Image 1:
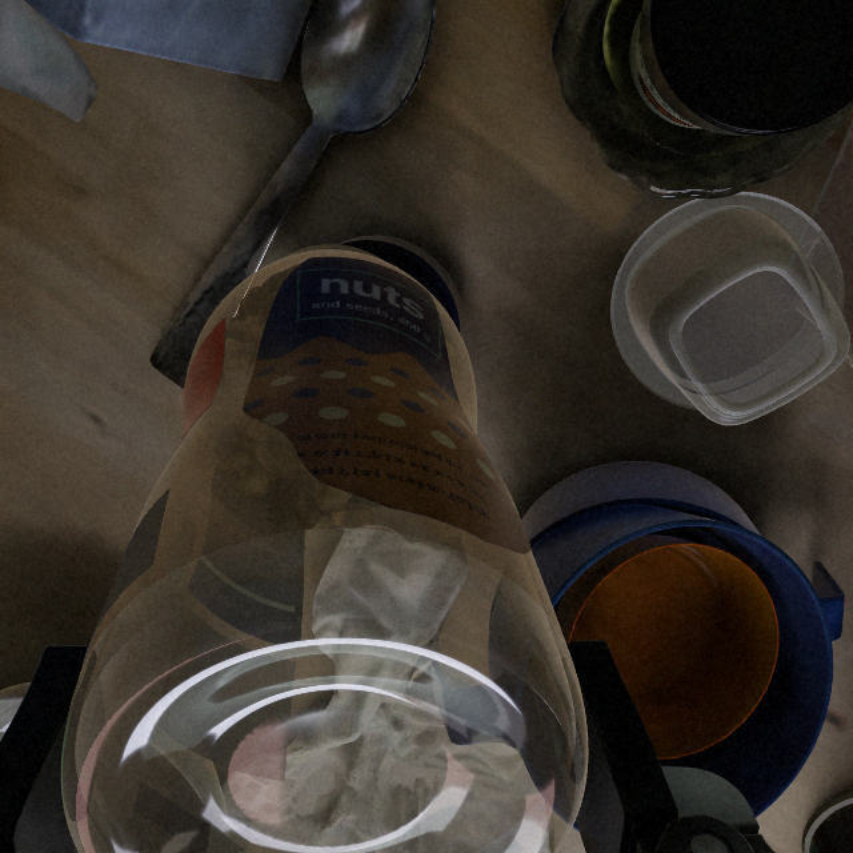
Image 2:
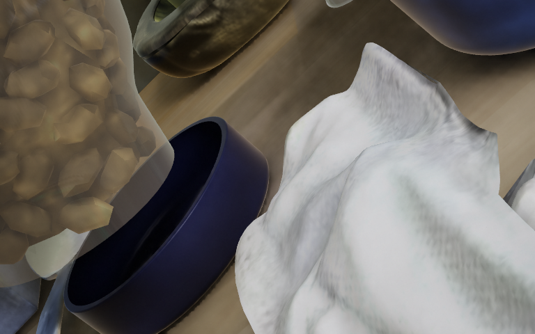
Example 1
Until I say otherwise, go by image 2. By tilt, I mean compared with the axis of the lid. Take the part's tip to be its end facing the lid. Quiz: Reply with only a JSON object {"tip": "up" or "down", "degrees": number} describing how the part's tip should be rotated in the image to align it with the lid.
{"tip": "up", "degrees": 15}

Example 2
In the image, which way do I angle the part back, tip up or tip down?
Tip up

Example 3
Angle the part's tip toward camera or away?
toward

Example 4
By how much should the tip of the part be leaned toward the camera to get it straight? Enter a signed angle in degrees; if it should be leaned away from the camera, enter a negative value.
5°

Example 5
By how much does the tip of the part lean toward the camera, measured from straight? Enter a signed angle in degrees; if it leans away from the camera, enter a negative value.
-5°

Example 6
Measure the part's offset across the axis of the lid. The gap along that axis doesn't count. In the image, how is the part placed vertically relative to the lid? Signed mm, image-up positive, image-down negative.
-11.0 mm

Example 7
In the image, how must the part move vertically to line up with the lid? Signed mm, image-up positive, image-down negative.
+11.0 mm

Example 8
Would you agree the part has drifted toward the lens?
No
